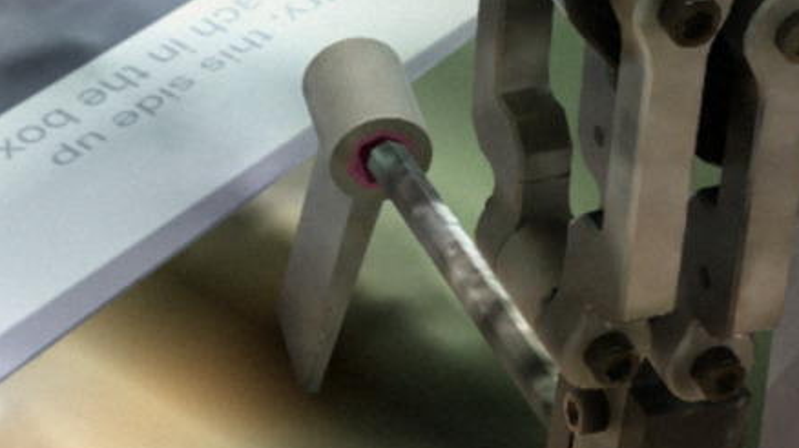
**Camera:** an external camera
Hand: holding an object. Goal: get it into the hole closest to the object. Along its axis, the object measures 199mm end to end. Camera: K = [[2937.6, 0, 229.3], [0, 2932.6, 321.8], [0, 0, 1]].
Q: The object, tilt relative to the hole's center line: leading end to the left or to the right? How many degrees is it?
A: 8° left
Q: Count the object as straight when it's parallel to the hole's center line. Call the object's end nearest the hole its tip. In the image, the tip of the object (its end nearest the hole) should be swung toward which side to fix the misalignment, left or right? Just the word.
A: right
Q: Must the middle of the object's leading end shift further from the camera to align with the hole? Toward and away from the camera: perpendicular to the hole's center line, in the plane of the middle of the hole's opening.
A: yes
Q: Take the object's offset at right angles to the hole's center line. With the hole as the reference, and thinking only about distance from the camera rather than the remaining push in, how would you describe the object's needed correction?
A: Further from the camera
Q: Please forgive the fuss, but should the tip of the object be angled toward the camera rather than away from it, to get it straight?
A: No
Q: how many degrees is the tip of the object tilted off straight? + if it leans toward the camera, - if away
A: +3°
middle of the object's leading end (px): (387, 157)
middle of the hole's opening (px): (381, 160)
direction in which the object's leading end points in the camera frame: [-0.32, -0.62, 0.72]
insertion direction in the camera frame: [-0.17, -0.64, 0.75]
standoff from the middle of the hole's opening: 5 mm
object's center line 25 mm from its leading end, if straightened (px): (423, 259)
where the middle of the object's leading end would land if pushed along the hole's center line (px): (380, 137)
